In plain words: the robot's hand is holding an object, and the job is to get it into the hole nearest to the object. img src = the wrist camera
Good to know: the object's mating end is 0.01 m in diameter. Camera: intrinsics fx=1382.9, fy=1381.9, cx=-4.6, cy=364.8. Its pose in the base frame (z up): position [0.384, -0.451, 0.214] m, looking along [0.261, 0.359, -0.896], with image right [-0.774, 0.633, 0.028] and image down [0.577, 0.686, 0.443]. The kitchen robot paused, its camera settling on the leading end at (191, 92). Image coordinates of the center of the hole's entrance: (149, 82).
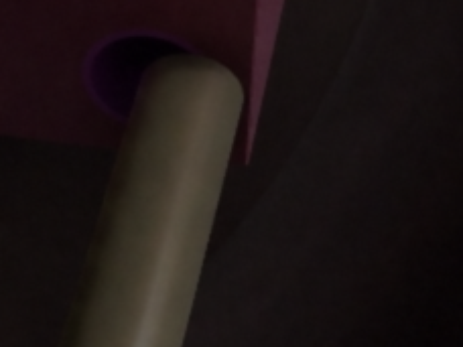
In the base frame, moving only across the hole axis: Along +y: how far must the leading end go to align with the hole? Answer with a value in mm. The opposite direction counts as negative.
-2.9
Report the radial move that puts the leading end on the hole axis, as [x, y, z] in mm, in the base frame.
[2.7, -2.9, -1.0]
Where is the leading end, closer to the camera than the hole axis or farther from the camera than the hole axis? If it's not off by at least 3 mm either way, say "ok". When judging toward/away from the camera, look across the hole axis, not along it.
ok
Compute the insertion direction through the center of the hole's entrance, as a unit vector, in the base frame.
[-0.54, -0.21, -0.82]
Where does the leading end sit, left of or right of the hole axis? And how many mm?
right, 4.1 mm
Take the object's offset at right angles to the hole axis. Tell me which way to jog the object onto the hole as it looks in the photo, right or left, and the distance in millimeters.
Left, 4.1 millimeters
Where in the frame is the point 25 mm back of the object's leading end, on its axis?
(133, 299)
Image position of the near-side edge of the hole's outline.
(160, 38)
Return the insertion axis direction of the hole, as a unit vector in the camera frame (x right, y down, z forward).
[0.26, -0.82, 0.51]
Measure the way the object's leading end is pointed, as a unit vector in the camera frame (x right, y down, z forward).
[0.27, -0.82, 0.50]
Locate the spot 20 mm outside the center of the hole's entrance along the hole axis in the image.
(104, 242)
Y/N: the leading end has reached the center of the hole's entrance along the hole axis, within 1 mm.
yes
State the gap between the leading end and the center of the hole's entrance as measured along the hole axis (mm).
0.3 mm
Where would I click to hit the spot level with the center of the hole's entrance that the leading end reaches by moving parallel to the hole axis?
(192, 89)
